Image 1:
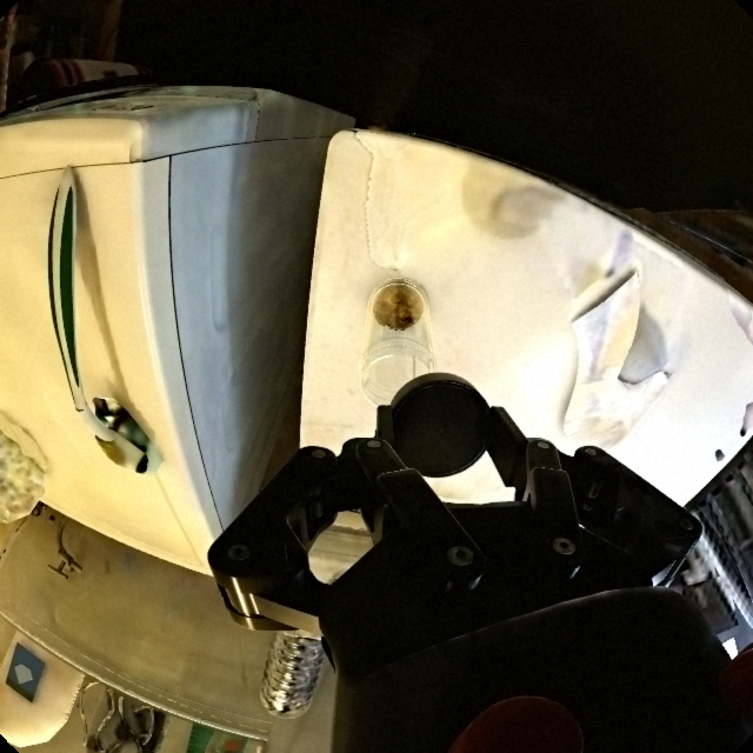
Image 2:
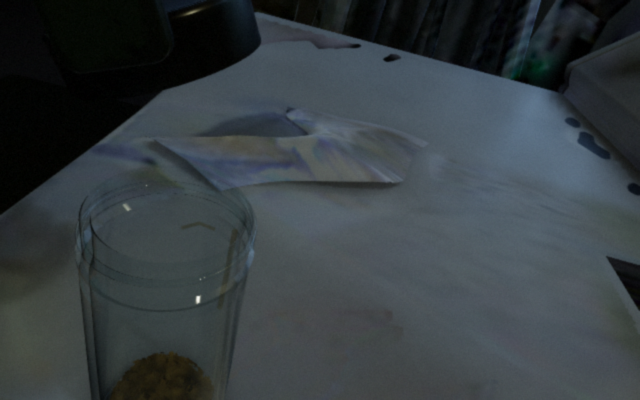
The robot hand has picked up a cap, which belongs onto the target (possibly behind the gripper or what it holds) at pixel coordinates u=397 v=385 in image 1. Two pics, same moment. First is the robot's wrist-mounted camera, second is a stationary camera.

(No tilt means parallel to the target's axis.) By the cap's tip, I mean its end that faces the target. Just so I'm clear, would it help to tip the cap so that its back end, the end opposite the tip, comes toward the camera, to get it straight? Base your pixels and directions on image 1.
No
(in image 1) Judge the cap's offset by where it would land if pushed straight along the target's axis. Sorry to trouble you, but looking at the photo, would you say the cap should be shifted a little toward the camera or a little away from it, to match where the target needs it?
away
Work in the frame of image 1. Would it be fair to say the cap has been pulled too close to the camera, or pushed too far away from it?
pulled
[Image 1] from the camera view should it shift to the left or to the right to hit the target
to the left
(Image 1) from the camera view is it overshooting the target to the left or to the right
to the right
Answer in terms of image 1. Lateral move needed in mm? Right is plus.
-20.6 mm
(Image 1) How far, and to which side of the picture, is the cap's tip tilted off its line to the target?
5° to the left
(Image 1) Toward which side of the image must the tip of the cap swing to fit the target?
Right
